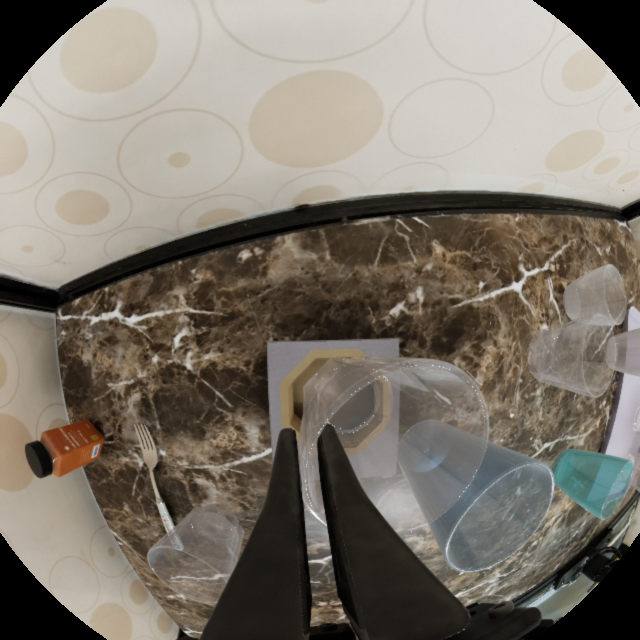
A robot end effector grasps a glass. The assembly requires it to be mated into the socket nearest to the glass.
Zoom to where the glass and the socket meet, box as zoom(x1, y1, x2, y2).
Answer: zoom(210, 300, 430, 520)
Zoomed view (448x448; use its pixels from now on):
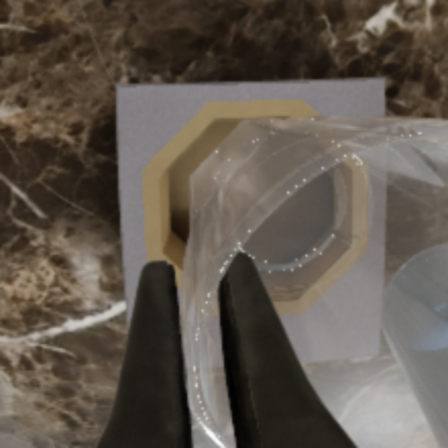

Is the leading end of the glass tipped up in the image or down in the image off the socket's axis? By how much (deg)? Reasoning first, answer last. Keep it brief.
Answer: Leading end at (281, 207)
50 mm back along its center line: (332, 262)
If it were straight, that would be at (303, 249)
The difference has a component of 14.6 px down in the image
At about 3.71 px/mm, that's 14.6 / 3.71 = 3.9 mm
Its tail end leans asin(3.9 / 50) = 4° that way, so its leading end points up in the image
Answer: Up, 4 deg

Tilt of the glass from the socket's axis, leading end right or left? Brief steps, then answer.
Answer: Leading end at (281, 207)
50 mm back along its center line: (332, 262)
If it were straight, that would be at (303, 249)
The difference has a component of 30.7 px right
At about 3.92 px/mm, that's 30.7 / 3.92 = 7.8 mm
Its tail end leans asin(7.8 / 50) = 9° that way, so its leading end points left
Answer: Left

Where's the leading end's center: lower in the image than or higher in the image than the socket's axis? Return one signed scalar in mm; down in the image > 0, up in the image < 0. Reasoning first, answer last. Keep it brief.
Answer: Leading end at (281, 207), socket at (257, 213)
Gap along the axis ≈ 7.0 mm
Pushed straight in, it lands at (279, 203)
Its miss has a component of 9.9 px up in the image
Scale that way ≈ 2.74 px/mm
Offset = 9.9 / 2.74 = 3.6 mm
Answer: -3.6
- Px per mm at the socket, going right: 2.8
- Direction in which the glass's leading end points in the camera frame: [-0.16, 0.01, 0.99]
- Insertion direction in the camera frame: [-0.01, 0.09, 1.00]
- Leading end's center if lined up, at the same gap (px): (259, 218)
